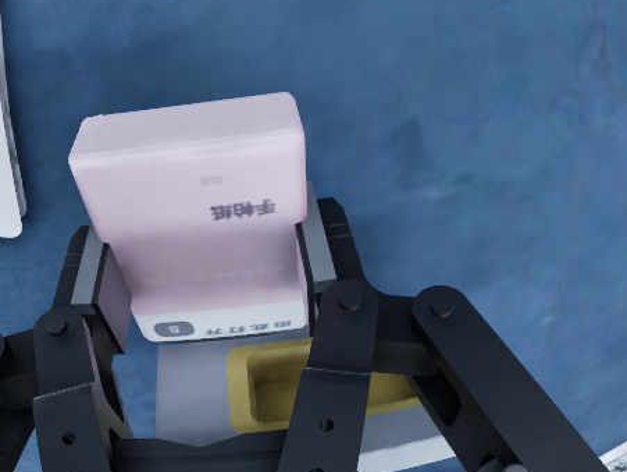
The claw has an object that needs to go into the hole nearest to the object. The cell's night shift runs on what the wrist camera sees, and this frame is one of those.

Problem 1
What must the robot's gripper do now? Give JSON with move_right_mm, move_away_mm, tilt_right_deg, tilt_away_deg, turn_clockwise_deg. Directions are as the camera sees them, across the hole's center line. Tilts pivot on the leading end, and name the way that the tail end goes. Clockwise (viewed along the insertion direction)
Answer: {"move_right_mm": 32.7, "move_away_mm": -26.9, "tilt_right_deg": 0, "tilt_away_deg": -5, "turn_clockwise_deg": 0}
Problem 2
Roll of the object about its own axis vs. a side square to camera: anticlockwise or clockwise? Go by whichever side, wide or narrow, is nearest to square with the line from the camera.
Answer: clockwise
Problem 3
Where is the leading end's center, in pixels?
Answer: (226, 312)
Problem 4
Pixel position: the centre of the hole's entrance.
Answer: (341, 375)
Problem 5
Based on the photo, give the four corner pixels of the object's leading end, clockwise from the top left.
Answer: (152, 295), (300, 279), (308, 329), (148, 344)
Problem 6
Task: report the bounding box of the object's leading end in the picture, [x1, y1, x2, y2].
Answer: [148, 279, 308, 344]
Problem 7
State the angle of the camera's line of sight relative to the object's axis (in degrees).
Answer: 36°
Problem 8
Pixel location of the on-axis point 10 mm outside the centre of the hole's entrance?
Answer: (342, 361)
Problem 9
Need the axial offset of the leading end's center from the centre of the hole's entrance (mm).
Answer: 1.2 mm
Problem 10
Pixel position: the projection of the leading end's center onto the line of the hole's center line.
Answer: (341, 373)
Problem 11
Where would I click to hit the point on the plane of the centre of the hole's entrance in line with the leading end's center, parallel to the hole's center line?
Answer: (226, 314)
